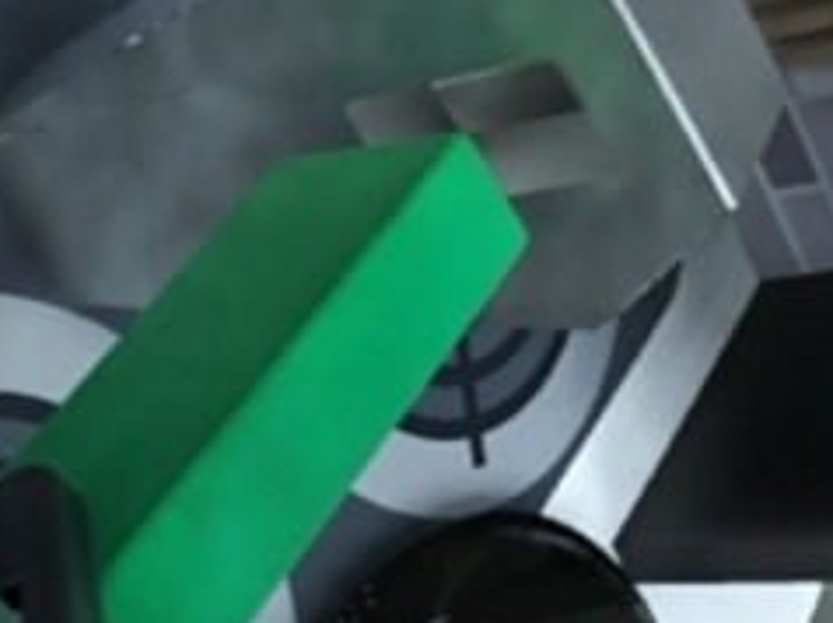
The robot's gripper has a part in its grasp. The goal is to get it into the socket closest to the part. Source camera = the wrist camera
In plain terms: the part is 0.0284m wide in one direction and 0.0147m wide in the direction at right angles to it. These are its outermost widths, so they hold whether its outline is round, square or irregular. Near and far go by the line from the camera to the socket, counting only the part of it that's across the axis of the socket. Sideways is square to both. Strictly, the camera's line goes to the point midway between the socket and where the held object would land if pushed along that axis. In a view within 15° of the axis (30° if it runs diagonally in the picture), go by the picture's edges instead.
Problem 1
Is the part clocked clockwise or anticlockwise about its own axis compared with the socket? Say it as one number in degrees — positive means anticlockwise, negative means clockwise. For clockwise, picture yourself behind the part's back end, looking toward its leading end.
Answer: 0

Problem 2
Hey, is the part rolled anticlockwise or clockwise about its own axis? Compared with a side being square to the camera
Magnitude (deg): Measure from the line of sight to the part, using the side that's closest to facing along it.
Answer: 30° clockwise

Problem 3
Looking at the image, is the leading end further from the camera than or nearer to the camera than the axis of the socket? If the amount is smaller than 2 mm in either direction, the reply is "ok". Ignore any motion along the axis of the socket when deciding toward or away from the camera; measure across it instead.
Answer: further

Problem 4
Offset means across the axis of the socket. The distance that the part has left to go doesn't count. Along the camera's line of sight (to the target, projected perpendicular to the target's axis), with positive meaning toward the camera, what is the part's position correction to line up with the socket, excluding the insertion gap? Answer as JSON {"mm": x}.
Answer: {"mm": 3.3}

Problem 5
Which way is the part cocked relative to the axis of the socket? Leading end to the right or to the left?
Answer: right

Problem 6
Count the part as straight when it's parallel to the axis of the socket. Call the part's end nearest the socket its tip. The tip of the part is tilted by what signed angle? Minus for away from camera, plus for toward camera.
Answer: +3°

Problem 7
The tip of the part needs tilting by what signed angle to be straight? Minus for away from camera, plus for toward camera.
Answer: -3°
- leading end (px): [401, 195]
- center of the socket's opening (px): [476, 138]
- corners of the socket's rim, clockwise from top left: [338, 104], [552, 54], [623, 175], [410, 212]
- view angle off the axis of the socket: 48°
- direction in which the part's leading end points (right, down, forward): [0.53, -0.60, 0.60]
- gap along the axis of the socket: 9.7 mm
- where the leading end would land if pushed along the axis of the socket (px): [440, 138]
